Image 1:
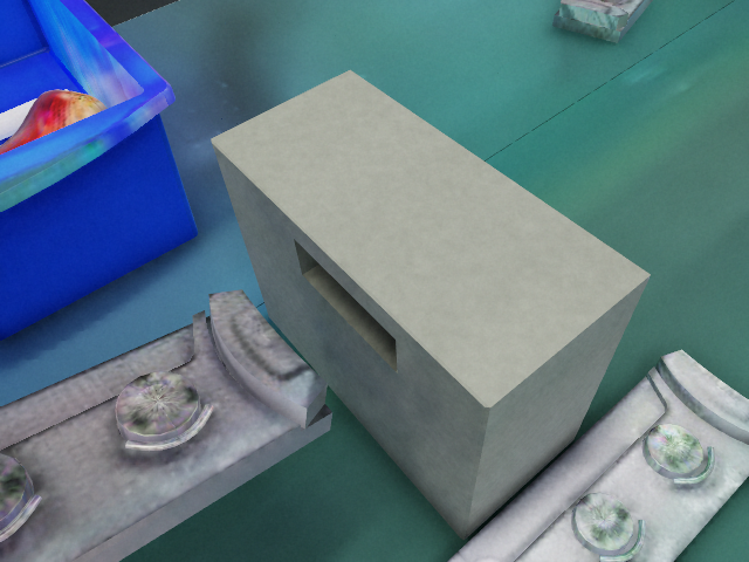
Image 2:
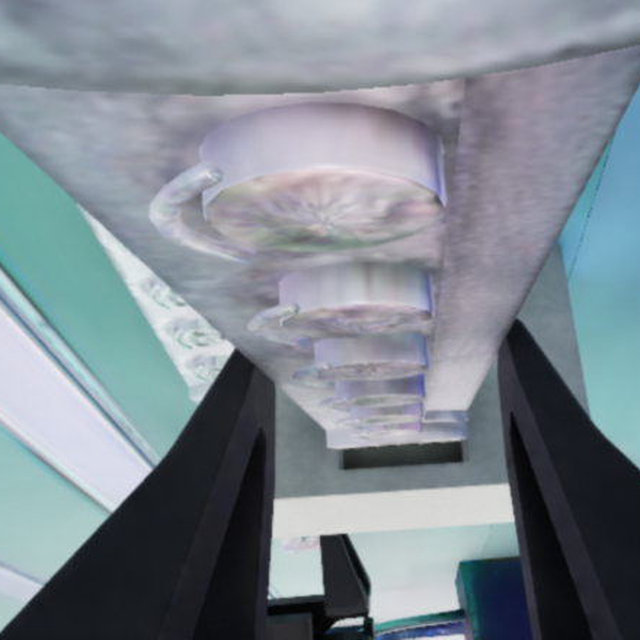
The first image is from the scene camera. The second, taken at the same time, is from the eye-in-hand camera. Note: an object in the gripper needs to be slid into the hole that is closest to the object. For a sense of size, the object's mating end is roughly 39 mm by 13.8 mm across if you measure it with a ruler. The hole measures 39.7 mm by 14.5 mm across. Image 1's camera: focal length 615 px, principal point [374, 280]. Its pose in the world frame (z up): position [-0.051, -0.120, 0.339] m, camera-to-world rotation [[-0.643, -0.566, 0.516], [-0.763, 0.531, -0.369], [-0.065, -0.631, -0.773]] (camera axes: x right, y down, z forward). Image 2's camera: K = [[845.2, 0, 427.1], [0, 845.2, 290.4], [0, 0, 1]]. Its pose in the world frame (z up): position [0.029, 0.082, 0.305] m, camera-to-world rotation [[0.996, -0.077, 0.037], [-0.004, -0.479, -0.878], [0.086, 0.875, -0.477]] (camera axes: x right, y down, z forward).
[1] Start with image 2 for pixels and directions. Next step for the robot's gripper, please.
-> Swing the object's back end 14 degrees further from the camera, pivoting on its leading end. Shift the object 1.7 mm to the right. Then slide it straight in.
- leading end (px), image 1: [281, 353]
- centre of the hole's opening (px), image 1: [343, 303]
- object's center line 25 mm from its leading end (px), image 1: [180, 405]
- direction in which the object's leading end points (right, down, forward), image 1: [0.75, -0.36, 0.55]
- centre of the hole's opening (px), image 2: [403, 442]
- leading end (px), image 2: [396, 420]
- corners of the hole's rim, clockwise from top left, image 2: [337, 424], [465, 416], [470, 461], [338, 470]
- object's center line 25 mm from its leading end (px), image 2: [394, 410]
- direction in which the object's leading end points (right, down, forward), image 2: [-0.01, 0.25, 0.97]
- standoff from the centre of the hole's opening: 19.3 mm
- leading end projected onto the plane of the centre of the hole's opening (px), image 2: [397, 442]
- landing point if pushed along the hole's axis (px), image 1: [348, 308]
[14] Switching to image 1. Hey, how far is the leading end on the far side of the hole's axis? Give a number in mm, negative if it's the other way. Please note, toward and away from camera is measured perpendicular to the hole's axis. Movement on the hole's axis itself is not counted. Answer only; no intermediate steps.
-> -0.7
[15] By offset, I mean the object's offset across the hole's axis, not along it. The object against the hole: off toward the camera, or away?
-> toward the camera
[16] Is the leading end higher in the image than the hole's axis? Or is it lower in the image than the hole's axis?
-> lower
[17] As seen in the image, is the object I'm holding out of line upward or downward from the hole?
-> downward
